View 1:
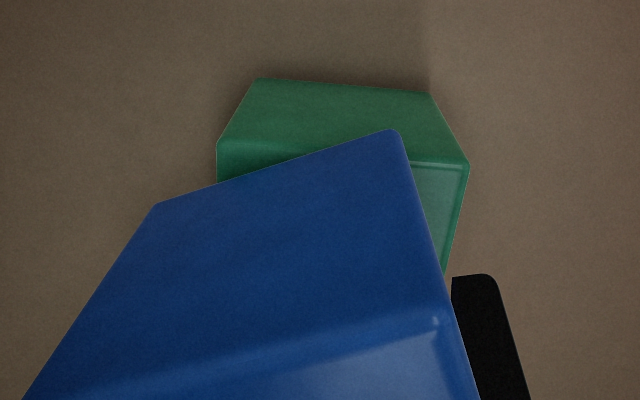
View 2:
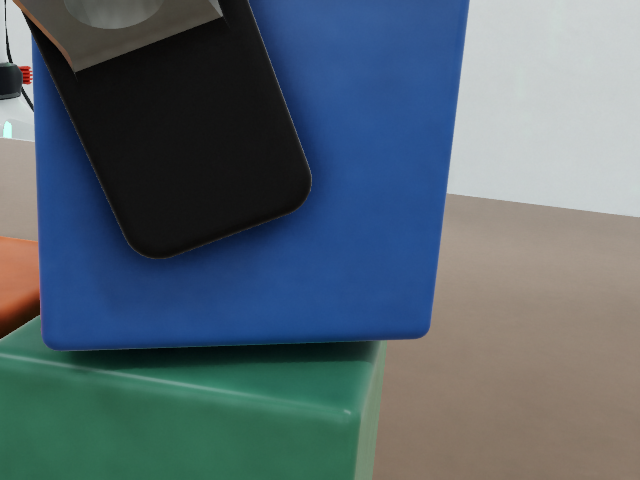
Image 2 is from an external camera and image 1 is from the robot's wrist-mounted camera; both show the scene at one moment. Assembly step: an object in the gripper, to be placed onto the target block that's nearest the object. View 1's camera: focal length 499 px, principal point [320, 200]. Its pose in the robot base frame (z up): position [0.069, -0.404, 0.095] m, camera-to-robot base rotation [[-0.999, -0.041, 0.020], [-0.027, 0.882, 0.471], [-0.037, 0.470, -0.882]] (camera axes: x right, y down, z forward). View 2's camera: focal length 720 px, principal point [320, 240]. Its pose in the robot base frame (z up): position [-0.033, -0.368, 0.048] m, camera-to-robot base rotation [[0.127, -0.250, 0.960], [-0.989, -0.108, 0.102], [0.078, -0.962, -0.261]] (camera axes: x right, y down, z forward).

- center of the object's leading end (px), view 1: [313, 267]
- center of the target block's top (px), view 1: [332, 259]
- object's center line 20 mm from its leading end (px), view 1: [307, 335]
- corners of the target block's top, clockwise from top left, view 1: [213, 140], [474, 163], [427, 354], [218, 337]
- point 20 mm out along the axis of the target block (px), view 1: [330, 324]
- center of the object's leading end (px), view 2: [226, 285]
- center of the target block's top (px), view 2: [220, 310]
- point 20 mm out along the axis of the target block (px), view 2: [225, 182]
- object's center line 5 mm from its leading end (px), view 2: [227, 254]
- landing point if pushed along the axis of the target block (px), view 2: [225, 301]
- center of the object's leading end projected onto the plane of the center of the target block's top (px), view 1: [313, 259]
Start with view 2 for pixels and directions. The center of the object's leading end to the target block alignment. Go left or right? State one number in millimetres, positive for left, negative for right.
1
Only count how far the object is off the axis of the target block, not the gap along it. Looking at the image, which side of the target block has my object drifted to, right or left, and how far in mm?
Right, 1 mm
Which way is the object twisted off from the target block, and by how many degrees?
Counterclockwise, 24°
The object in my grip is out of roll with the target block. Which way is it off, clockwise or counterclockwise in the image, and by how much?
Counterclockwise, by 24°.
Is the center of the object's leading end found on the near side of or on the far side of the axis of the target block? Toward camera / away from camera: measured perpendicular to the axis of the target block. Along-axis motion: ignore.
far side
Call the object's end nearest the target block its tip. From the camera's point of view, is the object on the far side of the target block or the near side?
The far side
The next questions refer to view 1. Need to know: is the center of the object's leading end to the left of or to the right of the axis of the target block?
left
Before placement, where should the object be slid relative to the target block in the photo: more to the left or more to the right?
It should be slid more to the right.
